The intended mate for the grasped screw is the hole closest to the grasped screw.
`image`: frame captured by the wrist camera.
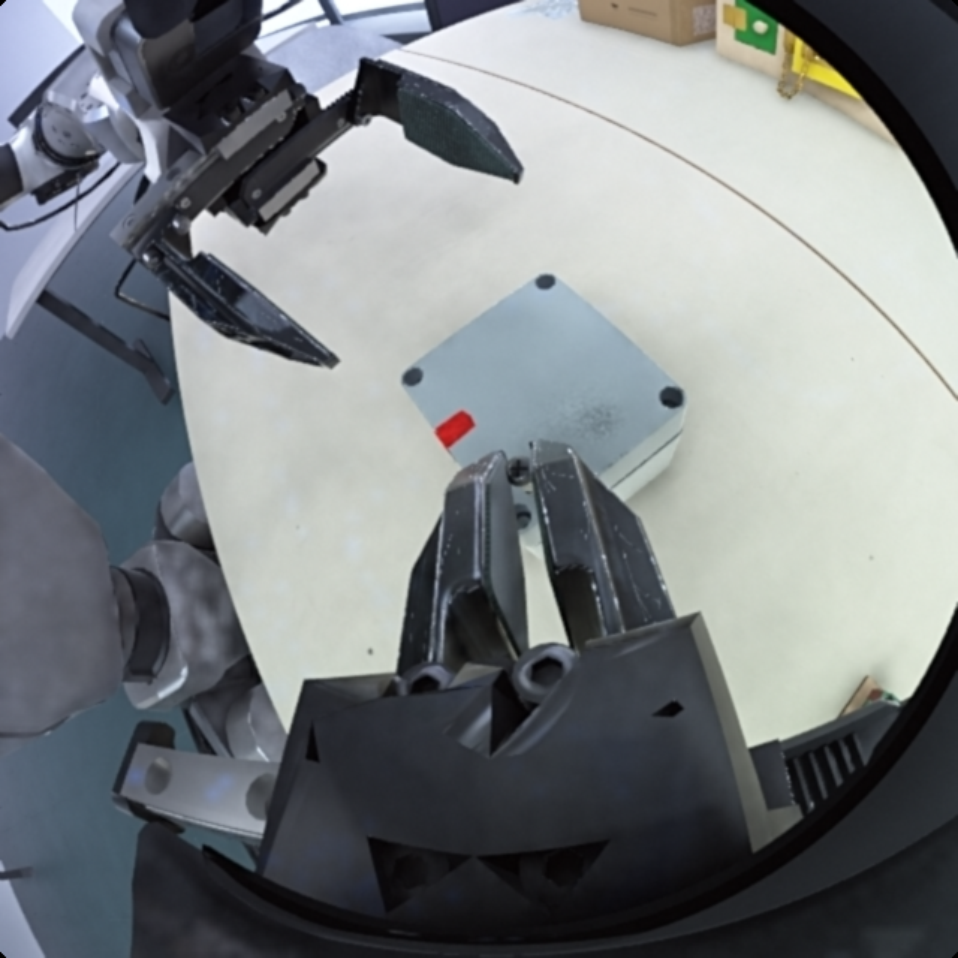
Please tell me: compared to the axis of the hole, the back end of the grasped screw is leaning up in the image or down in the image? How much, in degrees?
down, 5.2 degrees

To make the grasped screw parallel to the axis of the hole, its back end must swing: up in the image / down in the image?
up

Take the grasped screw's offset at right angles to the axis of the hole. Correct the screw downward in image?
Yes

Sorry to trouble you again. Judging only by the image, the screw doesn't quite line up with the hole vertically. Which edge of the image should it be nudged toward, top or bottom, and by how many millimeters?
Bottom, 3.2 mm

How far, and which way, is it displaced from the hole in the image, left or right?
7.5 mm right

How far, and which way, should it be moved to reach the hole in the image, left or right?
7.5 mm left

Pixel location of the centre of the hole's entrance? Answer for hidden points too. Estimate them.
x=518, y=516

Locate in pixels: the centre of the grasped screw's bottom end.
x=533, y=489

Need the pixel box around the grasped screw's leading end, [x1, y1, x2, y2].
[526, 482, 541, 497]

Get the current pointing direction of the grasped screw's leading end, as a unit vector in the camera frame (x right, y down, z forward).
[0.25, 0.22, 0.94]

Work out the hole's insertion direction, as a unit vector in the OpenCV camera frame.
[0.26, 0.30, 0.91]

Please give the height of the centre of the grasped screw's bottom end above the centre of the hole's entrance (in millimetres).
16.3 mm

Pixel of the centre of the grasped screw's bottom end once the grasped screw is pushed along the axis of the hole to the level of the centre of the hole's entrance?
x=541, y=504
